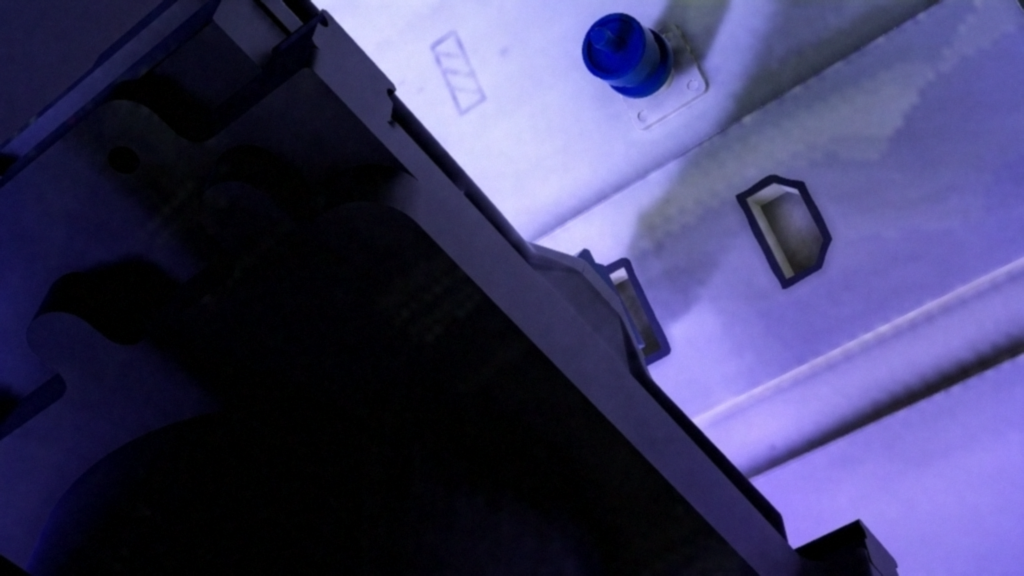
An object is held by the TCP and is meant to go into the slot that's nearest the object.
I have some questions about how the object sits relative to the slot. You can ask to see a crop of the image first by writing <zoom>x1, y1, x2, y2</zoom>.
<zoom>490, 220, 670, 400</zoom>
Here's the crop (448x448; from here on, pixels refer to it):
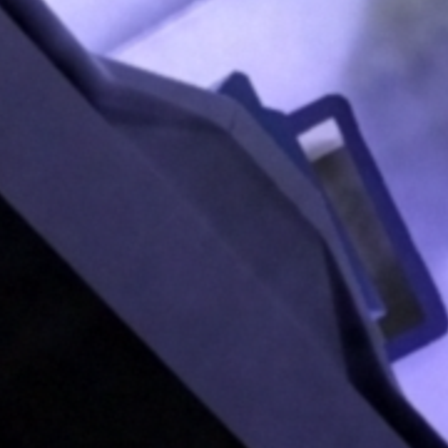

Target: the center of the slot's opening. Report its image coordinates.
[341, 236]

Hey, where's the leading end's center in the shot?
[300, 231]

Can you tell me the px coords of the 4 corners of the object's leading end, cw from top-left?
[215, 152], [283, 110], [388, 312], [317, 353]

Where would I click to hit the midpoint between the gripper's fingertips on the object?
[192, 190]

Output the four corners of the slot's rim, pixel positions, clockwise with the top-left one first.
[257, 154], [332, 112], [428, 320], [350, 360]

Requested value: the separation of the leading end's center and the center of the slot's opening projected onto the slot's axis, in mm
13

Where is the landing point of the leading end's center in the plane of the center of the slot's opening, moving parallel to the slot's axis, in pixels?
[360, 241]

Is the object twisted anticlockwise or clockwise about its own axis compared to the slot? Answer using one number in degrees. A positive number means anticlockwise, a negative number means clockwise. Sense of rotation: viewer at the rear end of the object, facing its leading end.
3

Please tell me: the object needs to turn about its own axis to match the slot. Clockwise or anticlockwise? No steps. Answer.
Clockwise

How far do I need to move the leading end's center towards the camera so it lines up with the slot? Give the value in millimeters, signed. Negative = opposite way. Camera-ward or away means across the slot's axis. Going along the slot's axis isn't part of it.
-2

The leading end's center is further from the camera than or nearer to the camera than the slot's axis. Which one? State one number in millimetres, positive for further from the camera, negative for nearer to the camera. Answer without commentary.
-2

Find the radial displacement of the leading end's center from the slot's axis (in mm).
2
